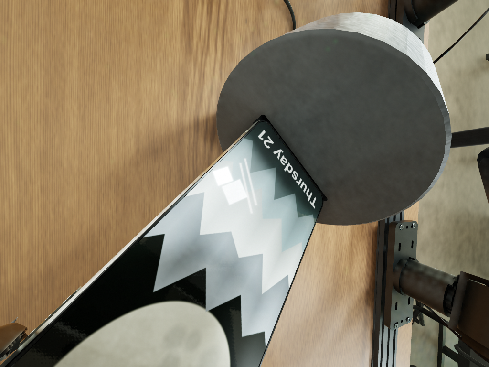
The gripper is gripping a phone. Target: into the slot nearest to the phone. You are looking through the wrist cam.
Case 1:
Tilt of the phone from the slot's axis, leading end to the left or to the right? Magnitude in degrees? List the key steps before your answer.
Leading end at [294, 162]
50 mm back along its center line: [256, 222]
If it were straight, that would be at [256, 222]
The difference has a component of 0.2 px to the left
At about 2.03 px/mm, that's 0.2 / 2.03 = 0.1 mm
Its tail end leans asin(0.1 / 50) = 0° that way
=> 0°
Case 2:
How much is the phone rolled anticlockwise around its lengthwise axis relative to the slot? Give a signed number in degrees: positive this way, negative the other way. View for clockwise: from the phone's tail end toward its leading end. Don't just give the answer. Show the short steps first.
Across its leading end, its midline runs from [264, 121] to [319, 196]
Matched to the slot, that would run from [263, 122] to [320, 196]
So it's rolled about 1° clockwise
=> -1
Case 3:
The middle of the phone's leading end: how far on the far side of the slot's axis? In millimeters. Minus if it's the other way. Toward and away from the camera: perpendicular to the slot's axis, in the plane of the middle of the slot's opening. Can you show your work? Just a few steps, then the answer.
Leading end at [294, 162], slot at [292, 163]
Gap along the axis ≈ 2.4 mm
Pushed straight in, it lands at [295, 159]
Its miss has a component of 4.8 px nearer to the camera
Scale that way ≈ 1.11 px/mm
Offset = 4.8 / 1.11 = 4.3 mm
=> -4.3
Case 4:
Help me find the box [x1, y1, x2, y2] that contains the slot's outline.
[252, 113, 328, 202]
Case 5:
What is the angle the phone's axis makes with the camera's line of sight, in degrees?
44
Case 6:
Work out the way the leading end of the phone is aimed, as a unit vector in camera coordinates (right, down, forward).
[0.54, -0.68, 0.50]
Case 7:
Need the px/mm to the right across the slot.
1.5
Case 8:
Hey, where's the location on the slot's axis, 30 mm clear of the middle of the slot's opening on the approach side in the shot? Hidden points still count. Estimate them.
[273, 194]
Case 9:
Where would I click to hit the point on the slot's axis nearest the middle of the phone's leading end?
[290, 165]
